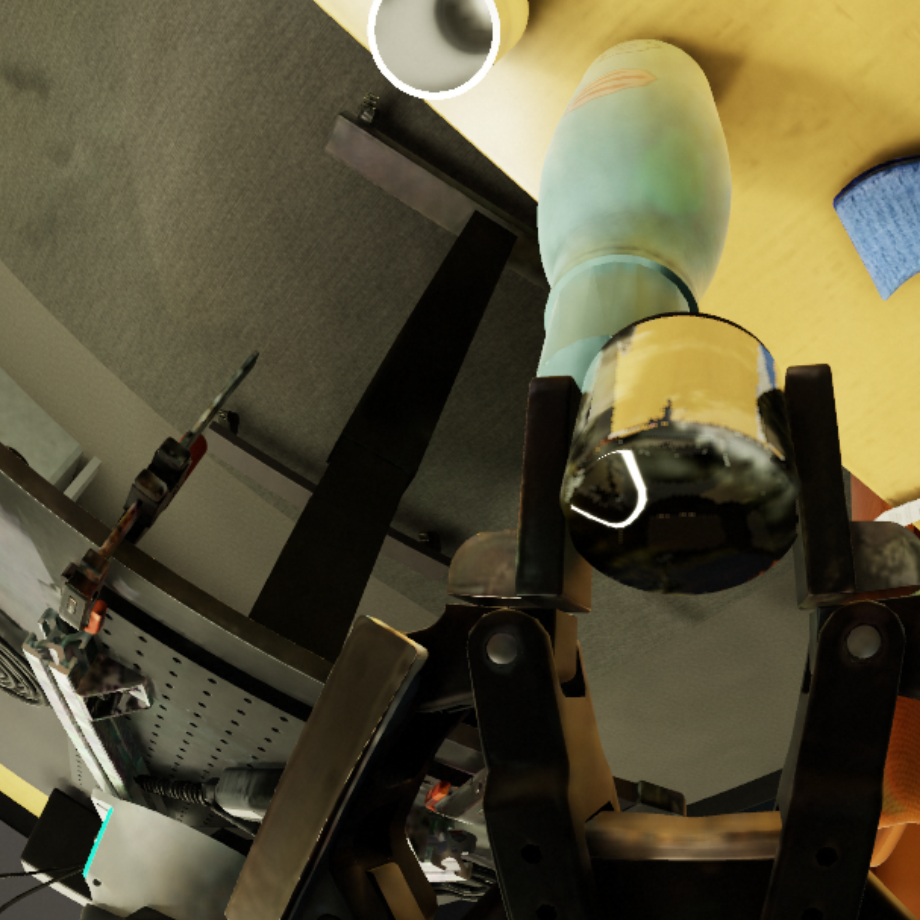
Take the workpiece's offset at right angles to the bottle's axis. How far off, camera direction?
5.0 mm too close to the camera.
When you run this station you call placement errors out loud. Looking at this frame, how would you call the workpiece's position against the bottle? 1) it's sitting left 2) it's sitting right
2
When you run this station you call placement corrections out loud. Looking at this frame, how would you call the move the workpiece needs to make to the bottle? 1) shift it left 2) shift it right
1
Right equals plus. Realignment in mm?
-12.9 mm
